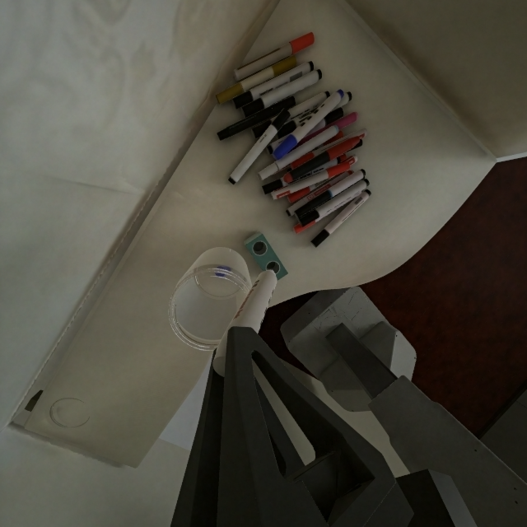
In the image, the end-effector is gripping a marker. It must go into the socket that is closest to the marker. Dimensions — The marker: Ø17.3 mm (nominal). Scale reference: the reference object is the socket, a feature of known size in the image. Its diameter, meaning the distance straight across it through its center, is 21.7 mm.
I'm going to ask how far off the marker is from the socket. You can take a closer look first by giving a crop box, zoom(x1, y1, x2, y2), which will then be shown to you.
zoom(220, 210, 320, 310)
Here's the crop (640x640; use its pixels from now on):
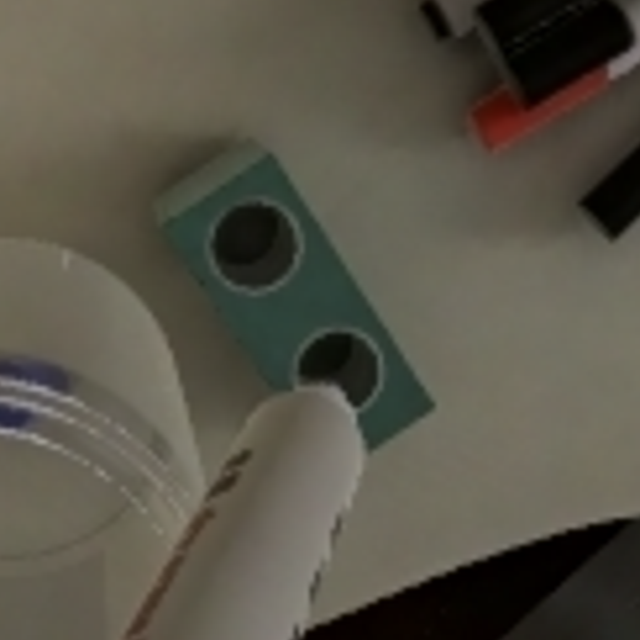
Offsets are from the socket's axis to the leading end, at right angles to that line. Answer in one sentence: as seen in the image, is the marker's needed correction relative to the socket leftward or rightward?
Its needed correction is rightward.
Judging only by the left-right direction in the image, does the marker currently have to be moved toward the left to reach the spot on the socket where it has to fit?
No
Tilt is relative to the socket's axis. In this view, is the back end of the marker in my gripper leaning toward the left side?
Yes
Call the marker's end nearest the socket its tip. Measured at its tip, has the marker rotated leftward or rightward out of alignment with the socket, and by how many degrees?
Rightward, 19.4°
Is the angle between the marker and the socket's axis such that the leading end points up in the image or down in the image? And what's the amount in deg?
up, 7.2 degrees
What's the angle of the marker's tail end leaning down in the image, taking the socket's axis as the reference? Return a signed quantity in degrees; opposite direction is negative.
+7.2
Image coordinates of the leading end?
[333, 387]
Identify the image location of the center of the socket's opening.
[254, 246]
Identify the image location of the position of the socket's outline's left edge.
[211, 247]
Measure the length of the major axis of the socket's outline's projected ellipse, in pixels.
87 px
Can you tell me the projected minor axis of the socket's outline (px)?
85 px
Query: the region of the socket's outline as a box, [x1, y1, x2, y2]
[211, 202, 297, 288]
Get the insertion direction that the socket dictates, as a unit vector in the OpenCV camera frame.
[-0.13, -0.21, 0.97]
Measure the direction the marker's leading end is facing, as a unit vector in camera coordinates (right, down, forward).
[0.21, -0.33, 0.92]
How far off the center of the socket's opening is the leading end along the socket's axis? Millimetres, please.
Hard to tell from nearly end-on: probably 127 to 164 mm. A side view would settle it.
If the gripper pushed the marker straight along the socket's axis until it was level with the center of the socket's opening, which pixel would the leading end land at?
[239, 249]
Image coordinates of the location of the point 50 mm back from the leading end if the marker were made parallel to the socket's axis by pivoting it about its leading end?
[402, 488]
